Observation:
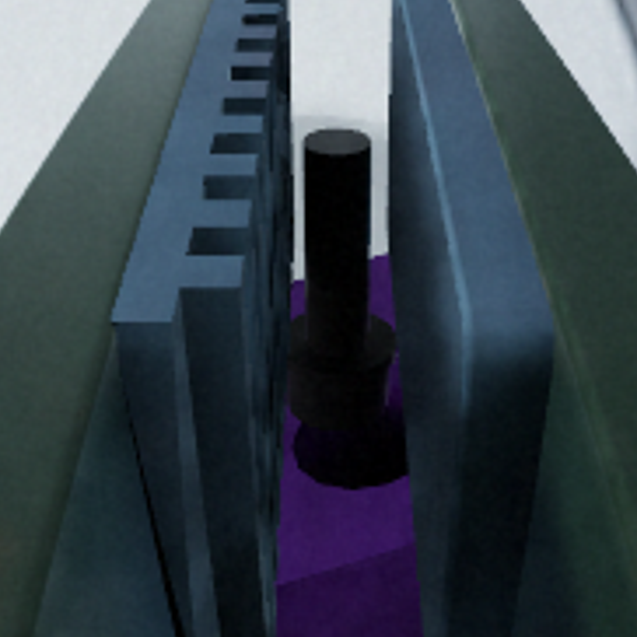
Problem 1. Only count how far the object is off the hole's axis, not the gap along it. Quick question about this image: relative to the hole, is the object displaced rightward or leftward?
It's displaced leftward.
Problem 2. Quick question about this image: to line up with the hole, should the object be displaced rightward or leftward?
It should be displaced rightward.
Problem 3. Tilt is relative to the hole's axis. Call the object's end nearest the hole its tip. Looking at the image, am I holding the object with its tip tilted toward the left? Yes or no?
Yes
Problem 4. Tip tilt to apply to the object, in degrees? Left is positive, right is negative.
-11.9°
